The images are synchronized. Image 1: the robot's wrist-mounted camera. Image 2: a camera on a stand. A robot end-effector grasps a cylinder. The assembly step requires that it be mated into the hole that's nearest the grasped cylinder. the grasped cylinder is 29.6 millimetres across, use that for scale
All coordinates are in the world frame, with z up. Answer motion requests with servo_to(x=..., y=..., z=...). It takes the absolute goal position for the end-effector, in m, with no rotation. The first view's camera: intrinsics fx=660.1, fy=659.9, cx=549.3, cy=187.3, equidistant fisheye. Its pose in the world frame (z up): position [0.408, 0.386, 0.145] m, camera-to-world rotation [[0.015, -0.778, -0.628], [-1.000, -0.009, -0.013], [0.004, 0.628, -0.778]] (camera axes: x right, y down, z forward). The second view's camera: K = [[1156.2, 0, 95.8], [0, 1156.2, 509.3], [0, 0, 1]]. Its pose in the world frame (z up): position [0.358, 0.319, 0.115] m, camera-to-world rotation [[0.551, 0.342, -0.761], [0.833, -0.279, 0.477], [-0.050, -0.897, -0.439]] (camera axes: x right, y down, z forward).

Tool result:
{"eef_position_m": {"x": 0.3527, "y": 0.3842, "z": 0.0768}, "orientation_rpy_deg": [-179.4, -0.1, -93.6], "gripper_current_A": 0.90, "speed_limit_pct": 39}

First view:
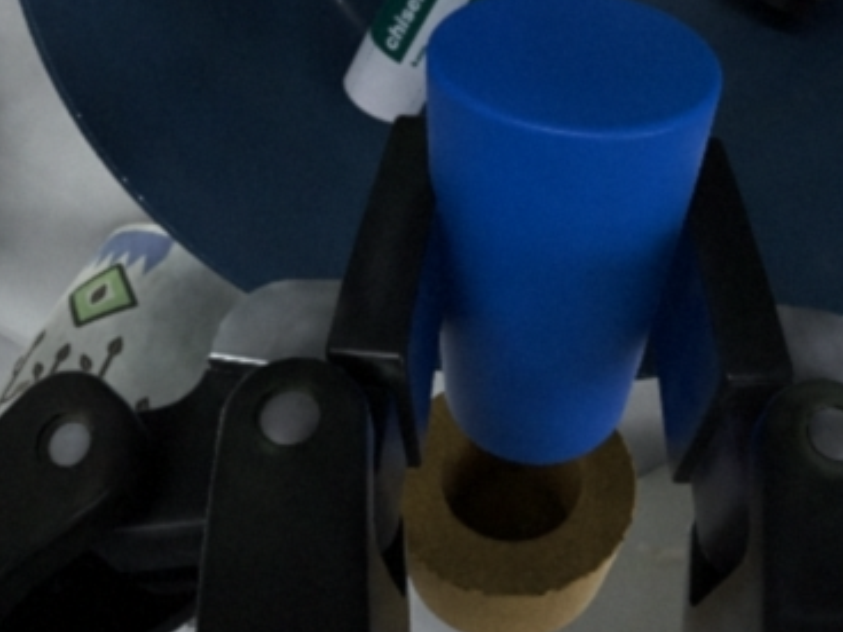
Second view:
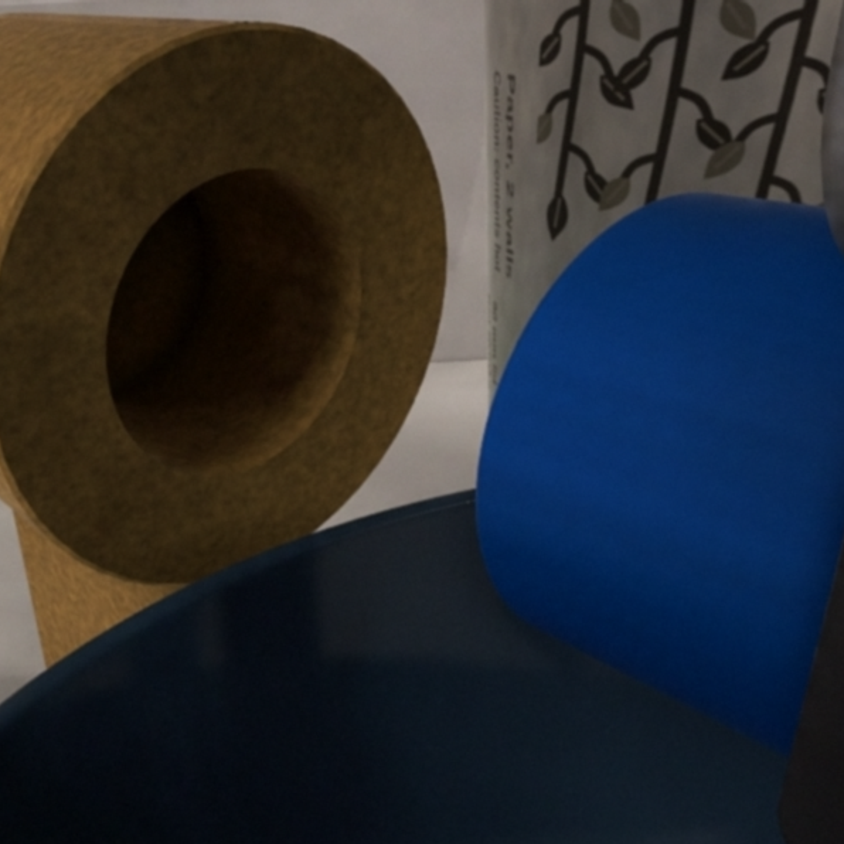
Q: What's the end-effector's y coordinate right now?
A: 0.3842
